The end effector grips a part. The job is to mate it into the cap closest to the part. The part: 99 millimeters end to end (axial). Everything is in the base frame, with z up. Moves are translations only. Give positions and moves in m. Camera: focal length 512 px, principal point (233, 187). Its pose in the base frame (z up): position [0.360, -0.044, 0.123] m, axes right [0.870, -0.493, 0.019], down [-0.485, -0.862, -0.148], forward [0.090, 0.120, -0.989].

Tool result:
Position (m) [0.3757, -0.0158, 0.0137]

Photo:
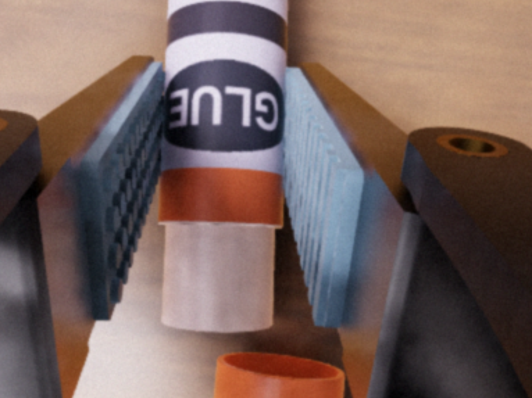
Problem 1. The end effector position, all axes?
[0.3757, -0.0158, 0.0137]

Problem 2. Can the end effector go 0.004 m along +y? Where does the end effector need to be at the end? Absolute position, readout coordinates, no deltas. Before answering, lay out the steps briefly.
Now at [0.3757, -0.0158, 0.0137]
Move by [0.0000, 0.0040, 0.0000]
x: 0.3757 + 0.0000 = 0.3757
y: -0.0158 + 0.0040 = -0.0118
z: 0.0137 + 0.0000 = 0.0137
Answer: [0.3757, -0.0118, 0.0137]
